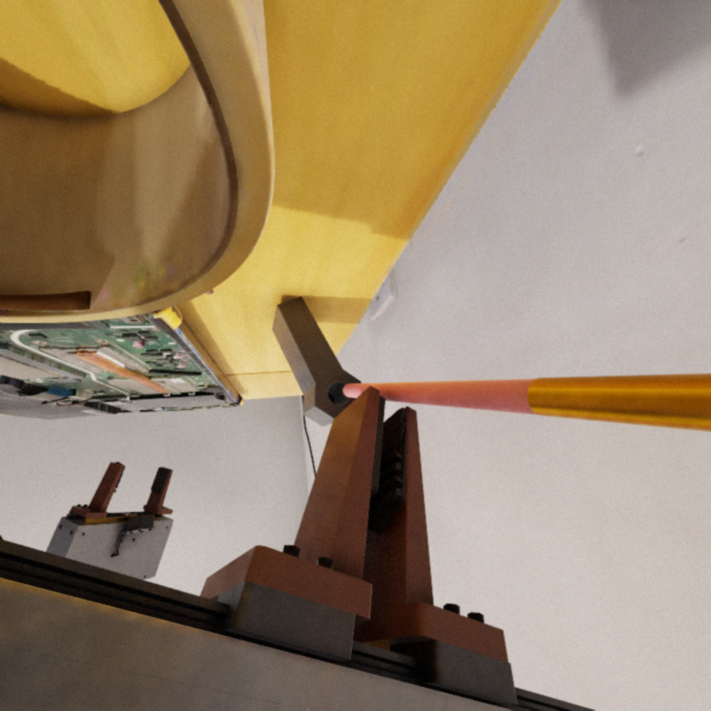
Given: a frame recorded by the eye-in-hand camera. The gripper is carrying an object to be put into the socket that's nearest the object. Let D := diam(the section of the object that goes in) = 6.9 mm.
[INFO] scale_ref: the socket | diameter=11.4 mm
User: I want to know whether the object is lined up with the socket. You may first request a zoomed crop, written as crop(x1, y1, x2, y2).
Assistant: crop(280, 350, 380, 450)
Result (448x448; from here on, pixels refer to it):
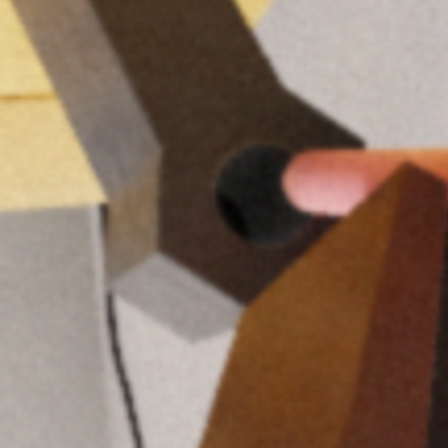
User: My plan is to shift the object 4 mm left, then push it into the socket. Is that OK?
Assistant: Not yet. Tilt the object's back end 4° left and 10° toward the top of the picture, pivoting on its leading end. Then make that move, and guide it straight in.
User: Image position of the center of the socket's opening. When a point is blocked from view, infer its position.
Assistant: (265, 194)
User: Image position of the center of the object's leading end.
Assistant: (304, 181)
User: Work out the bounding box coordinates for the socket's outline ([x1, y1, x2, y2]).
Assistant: [216, 145, 314, 244]
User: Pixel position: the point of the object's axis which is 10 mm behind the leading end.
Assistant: (336, 182)
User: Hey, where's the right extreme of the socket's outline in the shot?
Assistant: (314, 196)
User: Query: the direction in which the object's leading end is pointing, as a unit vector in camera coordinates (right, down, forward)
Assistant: [-0.36, 0.08, 0.93]
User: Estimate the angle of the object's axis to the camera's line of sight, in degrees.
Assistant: 20°
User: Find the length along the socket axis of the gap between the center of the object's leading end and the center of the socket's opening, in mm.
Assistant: 1 mm
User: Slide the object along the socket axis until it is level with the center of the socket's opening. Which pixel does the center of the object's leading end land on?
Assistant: (301, 183)
